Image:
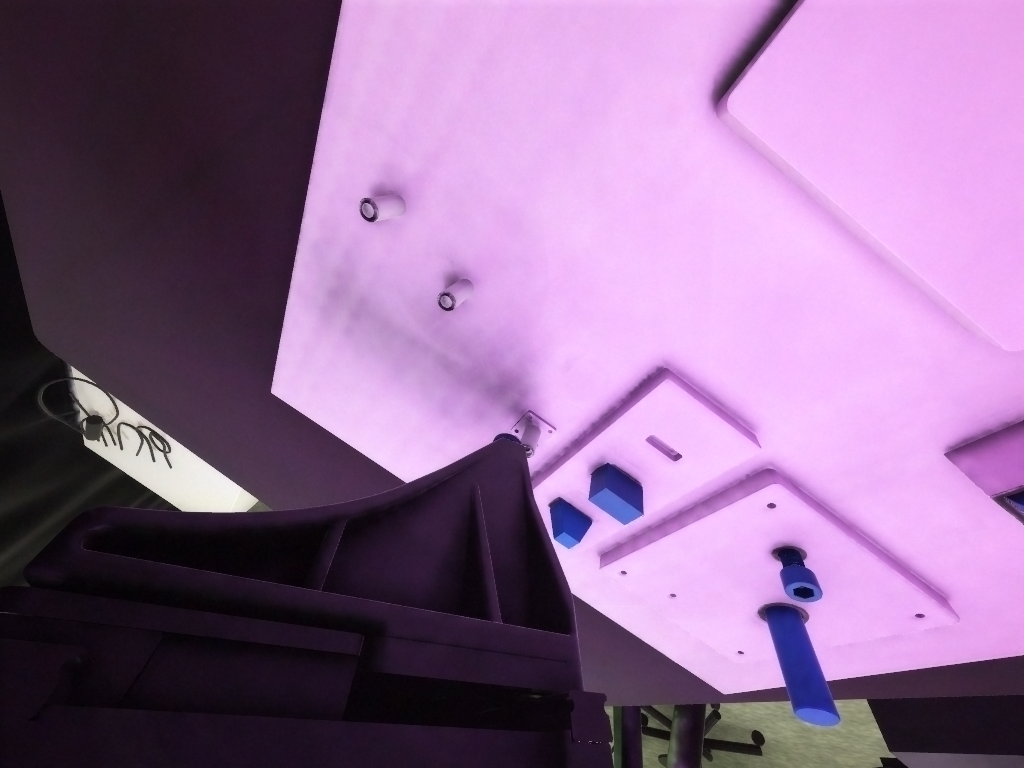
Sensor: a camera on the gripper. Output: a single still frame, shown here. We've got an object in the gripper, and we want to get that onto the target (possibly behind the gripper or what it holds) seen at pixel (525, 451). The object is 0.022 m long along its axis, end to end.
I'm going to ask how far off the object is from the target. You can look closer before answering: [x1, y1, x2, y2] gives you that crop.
[460, 380, 560, 480]
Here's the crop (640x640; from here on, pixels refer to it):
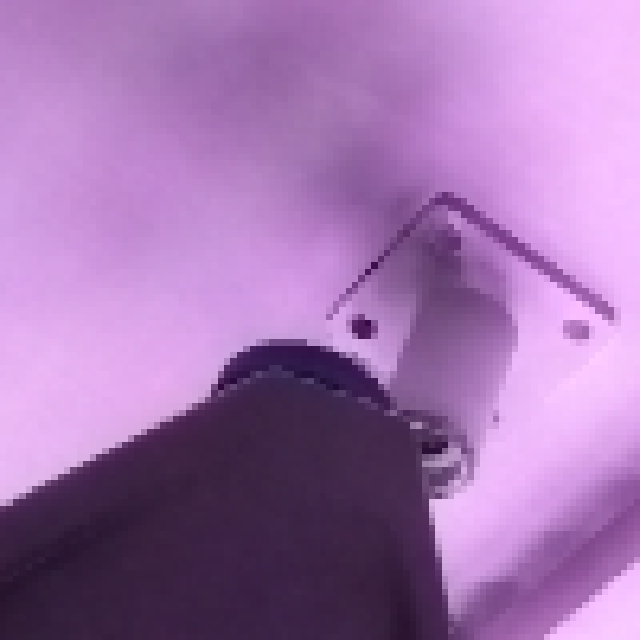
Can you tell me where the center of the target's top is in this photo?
(419, 458)
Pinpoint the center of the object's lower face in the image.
(309, 415)
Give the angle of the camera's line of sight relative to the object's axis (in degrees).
44
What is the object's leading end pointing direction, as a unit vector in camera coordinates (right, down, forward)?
[0.28, -0.49, 0.82]
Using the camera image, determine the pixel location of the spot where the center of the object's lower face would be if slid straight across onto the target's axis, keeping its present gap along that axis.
(411, 479)
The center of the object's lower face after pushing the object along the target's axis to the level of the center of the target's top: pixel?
(318, 395)
